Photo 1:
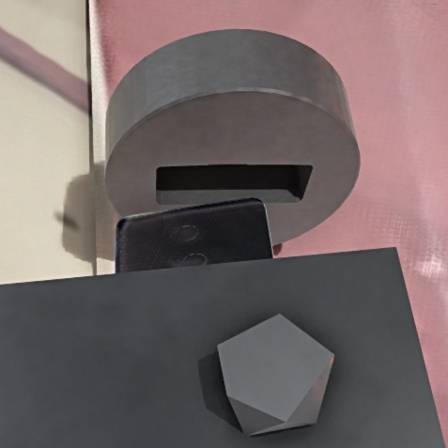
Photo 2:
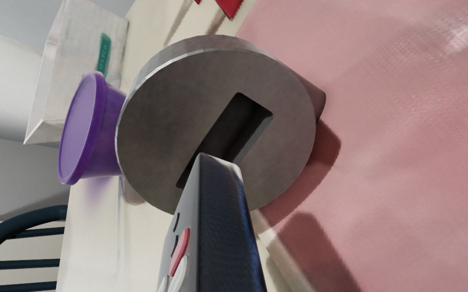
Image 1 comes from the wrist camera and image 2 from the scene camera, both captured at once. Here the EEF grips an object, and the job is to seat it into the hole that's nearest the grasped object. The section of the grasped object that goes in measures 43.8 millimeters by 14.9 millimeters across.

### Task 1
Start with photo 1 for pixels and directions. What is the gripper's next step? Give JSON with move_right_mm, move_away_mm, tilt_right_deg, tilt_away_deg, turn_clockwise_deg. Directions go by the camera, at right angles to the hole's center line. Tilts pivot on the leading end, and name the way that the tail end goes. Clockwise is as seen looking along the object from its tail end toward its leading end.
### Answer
{"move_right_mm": 13.3, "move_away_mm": 5.8, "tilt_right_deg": -1, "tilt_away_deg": 6, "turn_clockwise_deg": 11}
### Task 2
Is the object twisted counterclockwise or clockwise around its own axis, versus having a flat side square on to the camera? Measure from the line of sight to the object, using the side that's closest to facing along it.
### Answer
Counterclockwise
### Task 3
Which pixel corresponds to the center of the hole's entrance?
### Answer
x=232, y=184
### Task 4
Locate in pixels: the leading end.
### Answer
x=191, y=221
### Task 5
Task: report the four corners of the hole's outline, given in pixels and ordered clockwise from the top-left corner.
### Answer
x=155, y=165, x=314, y=163, x=303, y=202, x=156, y=204
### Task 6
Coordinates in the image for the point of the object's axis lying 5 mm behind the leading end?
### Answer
x=192, y=233
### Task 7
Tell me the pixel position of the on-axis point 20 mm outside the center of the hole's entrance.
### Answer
x=238, y=237
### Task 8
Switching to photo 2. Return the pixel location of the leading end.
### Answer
x=199, y=202
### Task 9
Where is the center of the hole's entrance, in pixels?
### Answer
x=222, y=151
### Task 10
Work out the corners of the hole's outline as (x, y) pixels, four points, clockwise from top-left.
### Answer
x=235, y=89, x=276, y=113, x=212, y=199, x=172, y=186
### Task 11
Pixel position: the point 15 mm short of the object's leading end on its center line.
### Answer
x=198, y=234
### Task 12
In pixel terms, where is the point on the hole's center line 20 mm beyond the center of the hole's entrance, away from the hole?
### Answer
x=231, y=184
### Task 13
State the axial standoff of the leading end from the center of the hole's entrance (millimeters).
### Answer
16.9
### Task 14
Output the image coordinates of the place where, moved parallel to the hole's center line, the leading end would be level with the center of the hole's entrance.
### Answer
x=195, y=173
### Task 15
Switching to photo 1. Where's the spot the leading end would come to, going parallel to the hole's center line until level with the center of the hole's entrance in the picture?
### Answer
x=189, y=176
